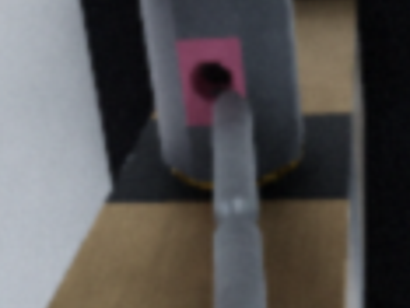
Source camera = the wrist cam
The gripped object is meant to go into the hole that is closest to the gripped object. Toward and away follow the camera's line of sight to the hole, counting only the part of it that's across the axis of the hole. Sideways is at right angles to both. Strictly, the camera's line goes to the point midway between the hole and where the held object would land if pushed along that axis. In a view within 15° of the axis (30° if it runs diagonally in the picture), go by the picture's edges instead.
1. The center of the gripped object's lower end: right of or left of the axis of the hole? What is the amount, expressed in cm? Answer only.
0.4 cm right
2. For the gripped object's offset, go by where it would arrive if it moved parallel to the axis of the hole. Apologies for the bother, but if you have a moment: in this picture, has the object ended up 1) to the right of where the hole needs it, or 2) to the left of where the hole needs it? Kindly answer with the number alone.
1
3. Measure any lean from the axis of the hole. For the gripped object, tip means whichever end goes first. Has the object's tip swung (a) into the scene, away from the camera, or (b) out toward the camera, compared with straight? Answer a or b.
b
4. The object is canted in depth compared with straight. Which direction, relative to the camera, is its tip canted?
Toward the camera
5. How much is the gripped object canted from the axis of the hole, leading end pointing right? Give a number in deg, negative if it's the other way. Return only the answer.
-12
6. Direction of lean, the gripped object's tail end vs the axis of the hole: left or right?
right
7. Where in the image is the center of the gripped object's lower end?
(230, 97)
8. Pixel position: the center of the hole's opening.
(212, 82)
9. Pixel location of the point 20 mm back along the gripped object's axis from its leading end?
(234, 169)
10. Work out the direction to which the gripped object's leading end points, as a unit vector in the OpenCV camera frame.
[-0.04, -0.43, 0.90]
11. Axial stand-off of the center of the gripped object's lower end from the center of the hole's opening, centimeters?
0.5 cm
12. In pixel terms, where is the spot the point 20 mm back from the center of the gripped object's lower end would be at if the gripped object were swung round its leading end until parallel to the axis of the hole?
(209, 156)
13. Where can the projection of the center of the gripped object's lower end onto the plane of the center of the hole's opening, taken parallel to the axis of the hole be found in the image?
(235, 85)
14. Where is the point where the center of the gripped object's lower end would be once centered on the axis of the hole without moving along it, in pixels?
(207, 93)
